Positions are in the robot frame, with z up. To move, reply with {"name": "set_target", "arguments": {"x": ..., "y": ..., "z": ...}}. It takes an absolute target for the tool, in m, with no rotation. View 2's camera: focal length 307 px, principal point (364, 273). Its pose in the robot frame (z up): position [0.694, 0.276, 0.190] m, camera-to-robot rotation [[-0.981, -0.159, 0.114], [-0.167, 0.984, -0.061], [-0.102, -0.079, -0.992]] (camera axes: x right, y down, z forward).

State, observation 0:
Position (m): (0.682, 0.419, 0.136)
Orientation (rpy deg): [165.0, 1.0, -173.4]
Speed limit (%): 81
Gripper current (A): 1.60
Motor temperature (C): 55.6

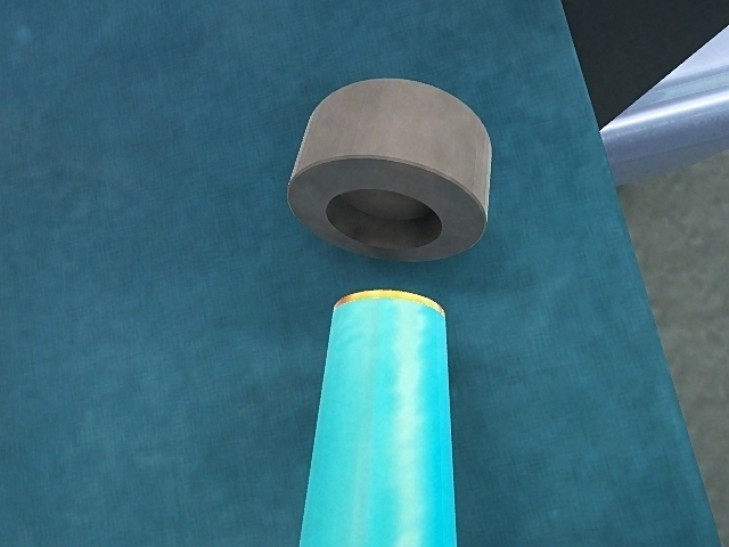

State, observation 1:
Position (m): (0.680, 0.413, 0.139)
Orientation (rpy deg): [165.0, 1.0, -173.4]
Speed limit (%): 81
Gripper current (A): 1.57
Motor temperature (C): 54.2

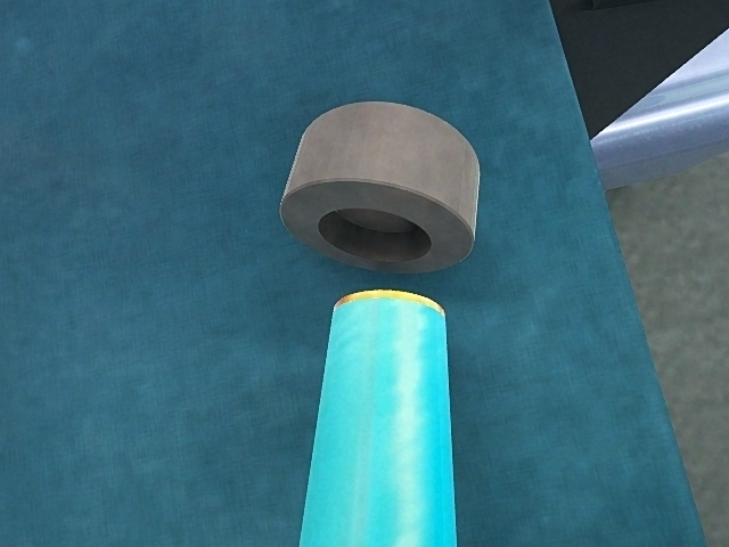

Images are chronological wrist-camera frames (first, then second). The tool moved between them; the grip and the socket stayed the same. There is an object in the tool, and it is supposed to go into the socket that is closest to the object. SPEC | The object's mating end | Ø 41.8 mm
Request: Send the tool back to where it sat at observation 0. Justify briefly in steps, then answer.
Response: Now at (0.680, 0.413, 0.139)
Move by (0.002, 0.006, -0.003)
x: 0.680 + 0.002 = 0.682
y: 0.413 + 0.006 = 0.419
z: 0.139 - 0.003 = 0.136
Answer: {"name": "set_target", "arguments": {"x": 0.682, "y": 0.419, "z": 0.136}}

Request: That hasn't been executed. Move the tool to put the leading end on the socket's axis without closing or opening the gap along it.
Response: {"name": "set_target", "arguments": {"x": 0.691, "y": 0.412, "z": 0.142}}

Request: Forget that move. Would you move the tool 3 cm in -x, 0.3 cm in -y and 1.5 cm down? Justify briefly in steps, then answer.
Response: Now at (0.680, 0.413, 0.139)
Move by (-0.030, -0.003, -0.015)
x: 0.680 - 0.030 = 0.650
y: 0.413 - 0.003 = 0.410
z: 0.139 - 0.015 = 0.124
Answer: {"name": "set_target", "arguments": {"x": 0.650, "y": 0.410, "z": 0.124}}

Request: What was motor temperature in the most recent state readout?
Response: 54.2 C
